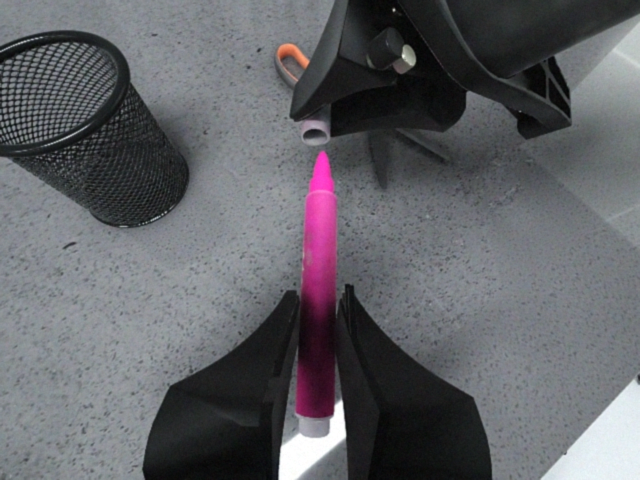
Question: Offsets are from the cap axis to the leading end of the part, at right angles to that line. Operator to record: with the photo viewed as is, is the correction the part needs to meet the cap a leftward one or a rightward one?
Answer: Leftward
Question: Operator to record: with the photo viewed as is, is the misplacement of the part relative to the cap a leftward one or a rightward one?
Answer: Rightward
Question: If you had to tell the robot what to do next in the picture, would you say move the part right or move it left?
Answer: I'd say move it left.
